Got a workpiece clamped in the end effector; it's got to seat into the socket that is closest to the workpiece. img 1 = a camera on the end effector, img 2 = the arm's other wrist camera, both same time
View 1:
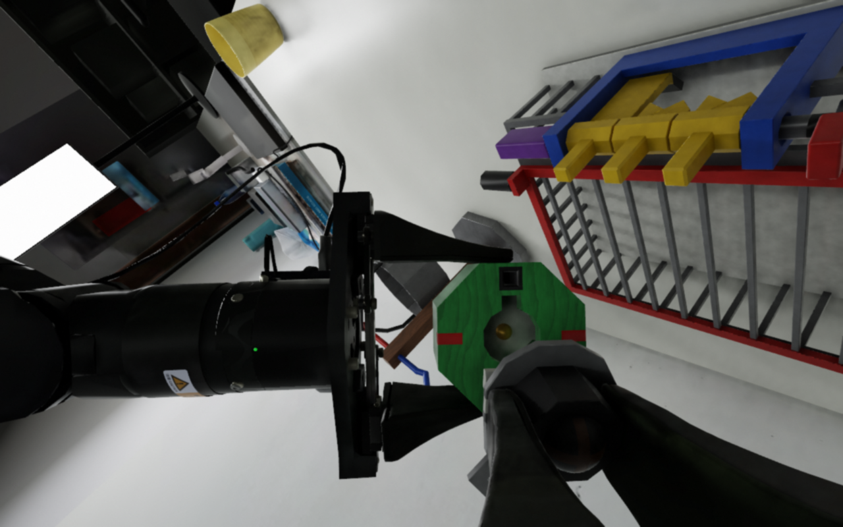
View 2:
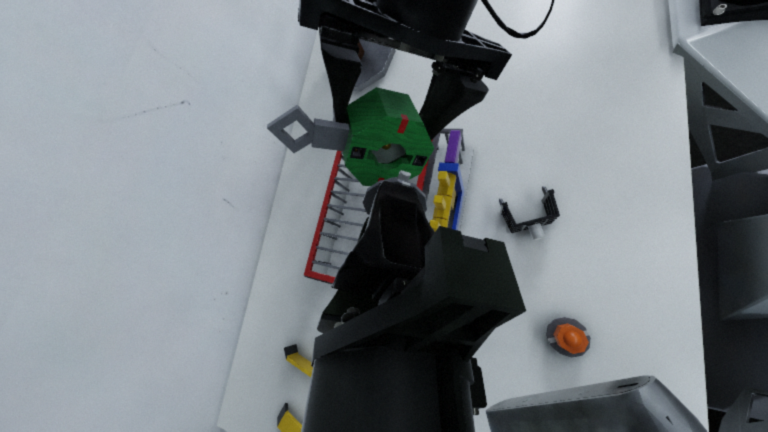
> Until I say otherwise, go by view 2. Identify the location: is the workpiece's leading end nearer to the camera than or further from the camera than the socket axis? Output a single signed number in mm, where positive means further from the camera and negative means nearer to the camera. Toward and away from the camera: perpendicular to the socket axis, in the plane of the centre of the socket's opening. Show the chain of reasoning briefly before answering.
View 2: leading end at [396, 189], socket at [390, 156]
View 1: leading end at [533, 373], socket at [511, 337]
Let g be the gap along the axis, d the offset away from view 2's camera, and s the offset to the right in view 2
s ≈ -3.2 mm
In view 2 it looks 21.5 mm out along the axis: 0.67 g + 0.74 d + 0.01 s = 21.5
In view 1 it looks 6.1 mm across the axis (down is positive): -0.93 d - 0.37 s = 6.1
Solving: g = 38.0 mm, d = -5.3 mm
=> -5.3

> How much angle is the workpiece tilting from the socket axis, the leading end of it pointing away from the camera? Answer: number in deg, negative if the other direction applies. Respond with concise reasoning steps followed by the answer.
Leading end at [396, 189]
10 mm back along its center line: [395, 199]
If it were straight, that would be at [400, 200]
The difference has a component of 1.5 px nearer to the camera
At about 0.96 px/mm, that's 1.5 / 0.96 = 1.6 mm
Its back end leans asin(1.6 / 10) = 9° that way, so its leading end points further from the camera
=> 9

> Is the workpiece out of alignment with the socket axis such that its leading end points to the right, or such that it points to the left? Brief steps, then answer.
Leading end at [396, 189]
10 mm back along its center line: [395, 199]
If it were straight, that would be at [400, 200]
The difference has a component of 4.3 px to the left
At about 1.53 px/mm, that's 4.3 / 1.53 = 2.8 mm
Its back end leans asin(2.8 / 10) = 16° that way, so its leading end points to the right
=> Right

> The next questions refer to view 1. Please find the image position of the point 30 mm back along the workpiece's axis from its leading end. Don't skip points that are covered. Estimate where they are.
[570, 437]

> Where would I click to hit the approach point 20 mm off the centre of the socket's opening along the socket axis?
[525, 346]

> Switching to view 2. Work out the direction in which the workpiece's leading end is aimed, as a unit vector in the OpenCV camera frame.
[0.10, -0.74, 0.66]

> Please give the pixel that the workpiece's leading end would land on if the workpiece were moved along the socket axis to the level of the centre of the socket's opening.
[384, 153]

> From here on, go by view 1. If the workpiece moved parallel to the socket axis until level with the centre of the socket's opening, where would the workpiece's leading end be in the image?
[506, 350]
